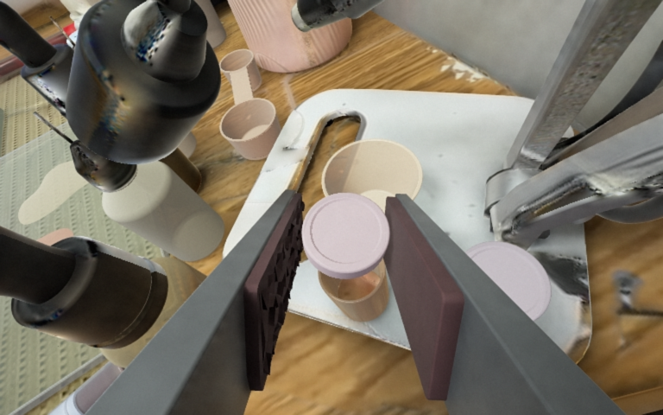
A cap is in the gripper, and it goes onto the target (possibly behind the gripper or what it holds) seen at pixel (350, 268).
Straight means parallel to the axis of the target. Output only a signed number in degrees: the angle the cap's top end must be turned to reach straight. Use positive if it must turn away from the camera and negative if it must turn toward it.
6

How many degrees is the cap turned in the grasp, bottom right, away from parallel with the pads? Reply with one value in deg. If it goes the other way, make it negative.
0

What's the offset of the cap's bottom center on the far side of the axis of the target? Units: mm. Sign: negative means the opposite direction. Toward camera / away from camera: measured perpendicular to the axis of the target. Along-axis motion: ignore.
4

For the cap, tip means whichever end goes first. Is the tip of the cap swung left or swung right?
It's swung left.

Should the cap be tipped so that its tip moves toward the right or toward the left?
Its tip should move toward the right.

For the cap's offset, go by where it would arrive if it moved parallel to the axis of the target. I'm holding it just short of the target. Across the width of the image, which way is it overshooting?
To the right.

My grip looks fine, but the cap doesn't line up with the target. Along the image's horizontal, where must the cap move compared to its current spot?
To the left of it.
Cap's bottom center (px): (344, 237)
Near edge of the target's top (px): (363, 301)
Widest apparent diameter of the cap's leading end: 84 px
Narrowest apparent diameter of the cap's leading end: 78 px
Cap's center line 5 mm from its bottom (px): (345, 230)
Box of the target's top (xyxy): [317, 237, 385, 303]
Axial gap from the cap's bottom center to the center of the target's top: 14 mm
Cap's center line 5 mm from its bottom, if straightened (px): (342, 229)
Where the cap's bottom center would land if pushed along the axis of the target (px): (352, 256)
